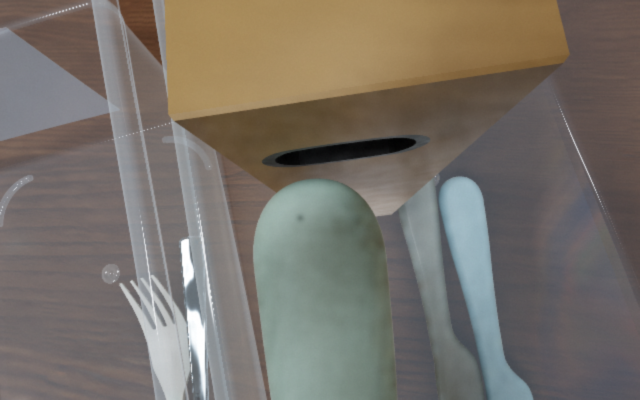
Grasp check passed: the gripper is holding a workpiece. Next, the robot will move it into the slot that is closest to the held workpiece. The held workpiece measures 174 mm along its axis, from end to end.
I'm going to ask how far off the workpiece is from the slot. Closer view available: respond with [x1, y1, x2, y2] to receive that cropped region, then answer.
[70, 30, 430, 390]
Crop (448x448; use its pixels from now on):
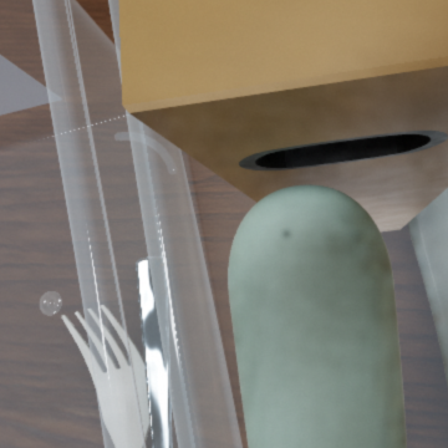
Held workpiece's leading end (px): [298, 186]
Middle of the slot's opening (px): [341, 152]
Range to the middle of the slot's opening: 5.4 cm
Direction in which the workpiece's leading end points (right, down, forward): [-0.11, -0.98, 0.16]
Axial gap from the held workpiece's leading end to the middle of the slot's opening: 3 mm
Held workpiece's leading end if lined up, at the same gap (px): [344, 174]
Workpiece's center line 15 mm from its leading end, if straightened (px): [309, 293]
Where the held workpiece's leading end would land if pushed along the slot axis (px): [296, 165]

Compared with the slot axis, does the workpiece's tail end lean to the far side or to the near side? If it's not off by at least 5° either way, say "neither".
neither

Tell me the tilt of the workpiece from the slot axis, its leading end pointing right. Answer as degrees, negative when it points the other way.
0

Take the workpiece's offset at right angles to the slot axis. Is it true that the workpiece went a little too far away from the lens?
Yes

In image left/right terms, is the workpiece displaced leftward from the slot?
Yes
